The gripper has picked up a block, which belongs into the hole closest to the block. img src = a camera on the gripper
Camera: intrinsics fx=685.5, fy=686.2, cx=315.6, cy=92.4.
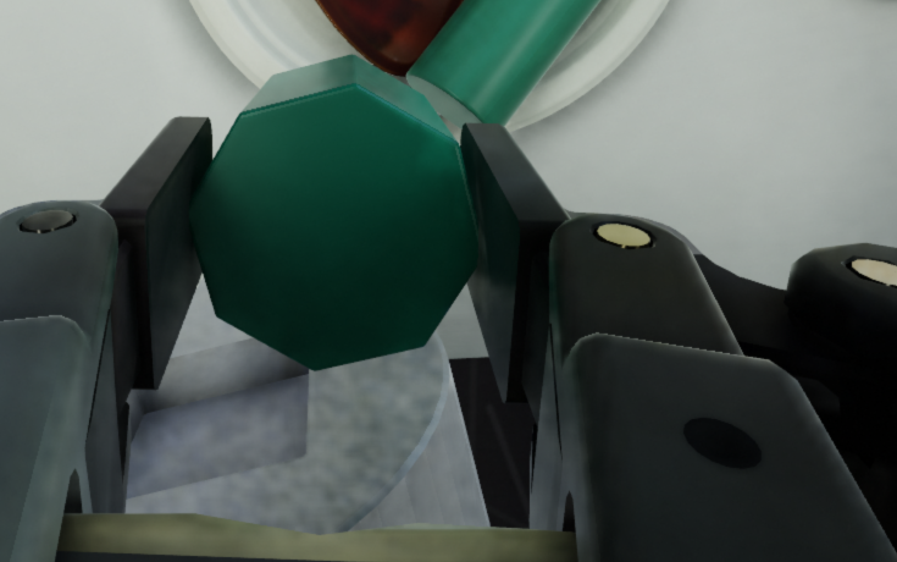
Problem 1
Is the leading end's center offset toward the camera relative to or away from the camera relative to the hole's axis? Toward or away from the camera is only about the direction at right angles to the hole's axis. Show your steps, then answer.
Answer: Leading end at x=365, y=296, hole at x=202, y=404
Gap along the axis ≈ 15.9 mm
Pushed straight in, it lands at x=388, y=382
Its miss has a component of 41.7 px toward the camera
Scale that way ≈ 3.01 px/mm
Offset = 41.7 / 3.01 = 13.9 mm
Final answer: Toward
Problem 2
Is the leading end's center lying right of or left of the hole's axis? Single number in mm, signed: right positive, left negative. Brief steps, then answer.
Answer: Leading end at x=365, y=296, hole at x=202, y=404
Gap along the axis ≈ 15.9 mm
Pushed straight in, it lands at x=388, y=382
Its miss has a component of 184.7 px right
Scale that way ≈ 5.78 px/mm
Offset = 184.7 / 5.78 = 32.0 mm
Final answer: 32.0
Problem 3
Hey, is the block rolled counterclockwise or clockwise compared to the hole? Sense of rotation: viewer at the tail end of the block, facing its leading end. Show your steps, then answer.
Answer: Across its leading end, its midline runs from x=310, y=308 to x=420, y=283
Matched to the hole, that would run from x=310, y=309 to x=419, y=282
So it's rolled about 2° clockwise
Final answer: Clockwise
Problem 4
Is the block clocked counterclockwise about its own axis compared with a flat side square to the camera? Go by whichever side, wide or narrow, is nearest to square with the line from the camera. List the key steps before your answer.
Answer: Across its leading end, its midline runs from x=310, y=308 to x=420, y=283
Square to the camera, that would run from x=310, y=310 to x=419, y=281
So it's rolled about 5° clockwise
Final answer: No
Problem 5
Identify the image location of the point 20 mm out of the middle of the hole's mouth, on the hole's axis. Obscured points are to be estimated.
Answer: x=171, y=302
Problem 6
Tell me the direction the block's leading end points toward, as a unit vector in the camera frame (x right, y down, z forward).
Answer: [0.26, 0.96, 0.14]
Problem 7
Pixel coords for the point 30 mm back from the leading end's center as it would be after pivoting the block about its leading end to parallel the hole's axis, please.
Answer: x=319, y=123
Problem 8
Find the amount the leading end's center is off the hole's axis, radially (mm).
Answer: 34.8 mm
